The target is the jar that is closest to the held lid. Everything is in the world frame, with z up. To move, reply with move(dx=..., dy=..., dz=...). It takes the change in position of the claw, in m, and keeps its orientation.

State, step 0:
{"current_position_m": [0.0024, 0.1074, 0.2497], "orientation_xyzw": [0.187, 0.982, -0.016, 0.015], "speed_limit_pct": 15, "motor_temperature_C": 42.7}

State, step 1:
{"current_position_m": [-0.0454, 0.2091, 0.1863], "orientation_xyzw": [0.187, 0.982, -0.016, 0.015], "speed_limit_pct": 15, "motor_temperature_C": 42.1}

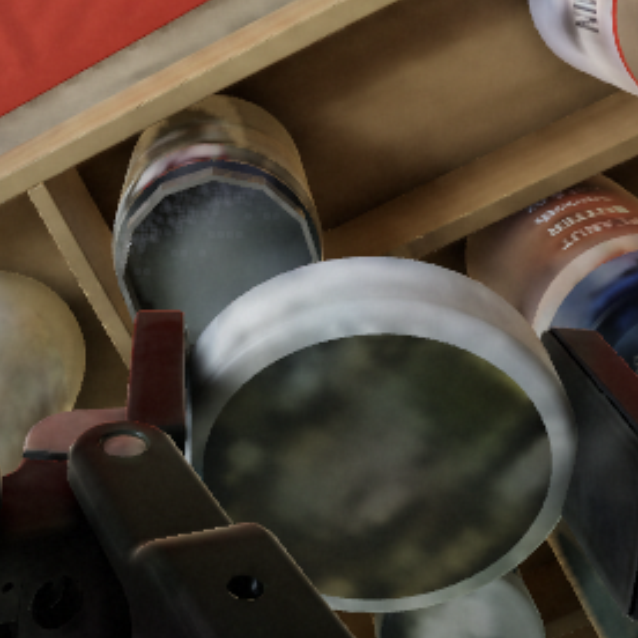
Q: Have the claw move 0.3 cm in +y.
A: move(dx=0.0000, dy=0.0030, dz=0.0000)
